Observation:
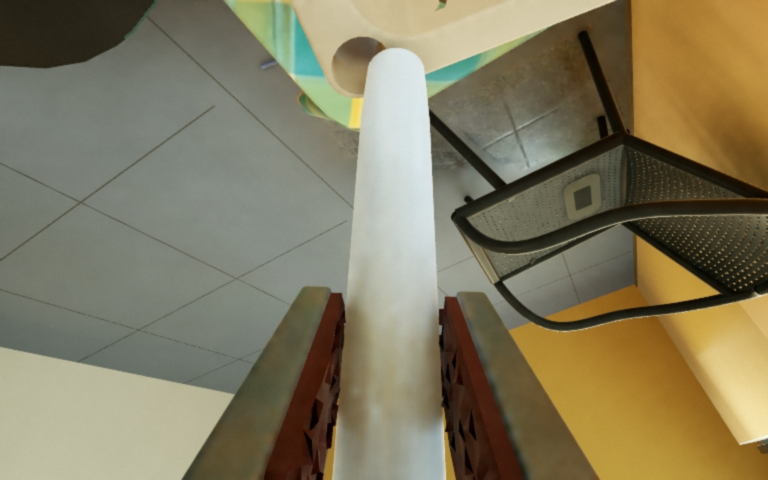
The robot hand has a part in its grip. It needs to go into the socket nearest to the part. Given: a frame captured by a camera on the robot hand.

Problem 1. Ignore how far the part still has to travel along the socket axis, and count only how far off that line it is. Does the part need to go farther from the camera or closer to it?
Closer to the camera, by 2.5 mm.
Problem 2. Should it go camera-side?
Yes.
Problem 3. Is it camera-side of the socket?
No.
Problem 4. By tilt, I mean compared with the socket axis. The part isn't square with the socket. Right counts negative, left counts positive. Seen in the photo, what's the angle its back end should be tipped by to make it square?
-14°
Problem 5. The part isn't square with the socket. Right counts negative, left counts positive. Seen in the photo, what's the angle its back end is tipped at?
14°
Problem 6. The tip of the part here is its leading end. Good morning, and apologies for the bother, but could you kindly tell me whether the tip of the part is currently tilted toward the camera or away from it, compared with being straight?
Toward
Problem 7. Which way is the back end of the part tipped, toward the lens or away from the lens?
Away from the lens
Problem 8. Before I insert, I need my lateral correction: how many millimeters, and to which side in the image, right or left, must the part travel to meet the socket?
8.4 mm, left
